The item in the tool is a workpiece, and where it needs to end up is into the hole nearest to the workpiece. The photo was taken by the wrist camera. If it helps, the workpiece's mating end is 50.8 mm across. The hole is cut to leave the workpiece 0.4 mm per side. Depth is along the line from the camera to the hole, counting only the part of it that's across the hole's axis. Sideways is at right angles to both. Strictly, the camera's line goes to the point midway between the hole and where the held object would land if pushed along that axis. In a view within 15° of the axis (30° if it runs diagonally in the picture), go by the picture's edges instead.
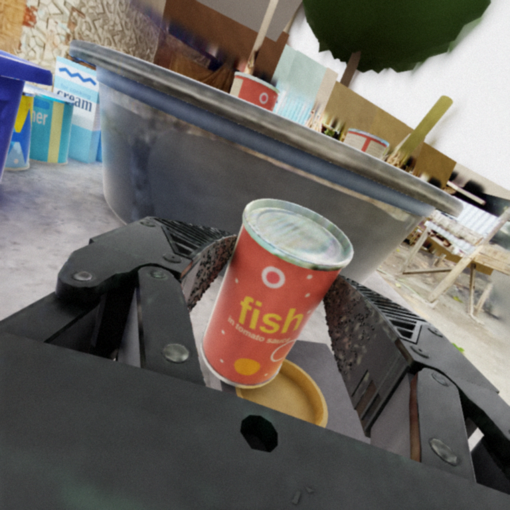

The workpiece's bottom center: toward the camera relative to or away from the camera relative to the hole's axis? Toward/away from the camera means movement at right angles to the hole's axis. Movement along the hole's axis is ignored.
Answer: Away

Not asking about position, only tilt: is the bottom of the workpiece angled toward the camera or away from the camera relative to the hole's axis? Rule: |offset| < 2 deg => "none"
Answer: Away

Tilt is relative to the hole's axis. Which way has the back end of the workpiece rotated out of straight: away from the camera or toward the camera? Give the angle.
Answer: Toward the camera, 11.8°
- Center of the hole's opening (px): [281, 391]
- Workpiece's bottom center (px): [241, 348]
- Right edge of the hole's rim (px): [323, 416]
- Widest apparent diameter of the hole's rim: 97 px
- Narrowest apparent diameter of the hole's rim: 64 px
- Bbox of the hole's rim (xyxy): [239, 356, 323, 436]
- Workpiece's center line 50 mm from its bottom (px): [270, 289]
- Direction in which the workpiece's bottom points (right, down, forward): [-0.31, 0.78, 0.54]
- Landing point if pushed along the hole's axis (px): [238, 356]
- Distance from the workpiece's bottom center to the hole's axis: 32.5 mm
